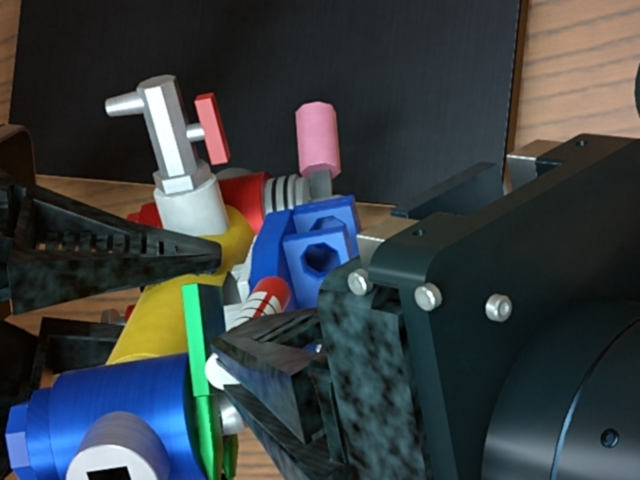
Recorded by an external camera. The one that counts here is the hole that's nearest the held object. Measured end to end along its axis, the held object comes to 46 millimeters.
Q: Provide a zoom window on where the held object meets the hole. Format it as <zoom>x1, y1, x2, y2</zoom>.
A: <zoom>210, 120, 410, 320</zoom>
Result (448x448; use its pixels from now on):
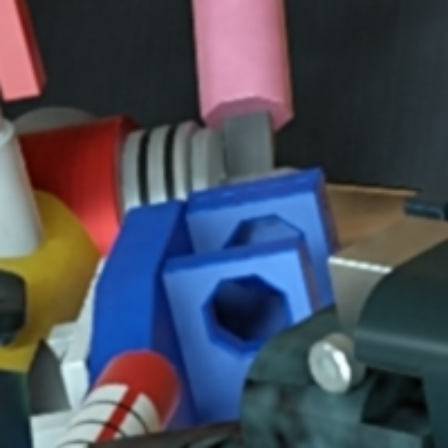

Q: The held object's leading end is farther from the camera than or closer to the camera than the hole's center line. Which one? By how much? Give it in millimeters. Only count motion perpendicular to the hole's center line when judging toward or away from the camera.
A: 2.9 mm closer

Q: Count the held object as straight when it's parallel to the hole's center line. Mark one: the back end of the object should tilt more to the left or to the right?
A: right

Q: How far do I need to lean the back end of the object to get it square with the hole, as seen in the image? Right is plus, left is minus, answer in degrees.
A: 6°

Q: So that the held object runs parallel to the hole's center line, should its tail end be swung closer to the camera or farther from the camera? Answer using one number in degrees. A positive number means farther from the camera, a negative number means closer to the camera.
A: -3

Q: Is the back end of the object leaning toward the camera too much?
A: No
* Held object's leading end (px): x=147, y=377
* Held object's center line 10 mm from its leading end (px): x=124, y=414
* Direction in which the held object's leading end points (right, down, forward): [0.23, -0.38, 0.90]
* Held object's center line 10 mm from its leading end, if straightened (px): x=134, y=413
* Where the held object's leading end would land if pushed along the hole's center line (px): x=185, y=272
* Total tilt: 6°
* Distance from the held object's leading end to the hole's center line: 9.4 mm
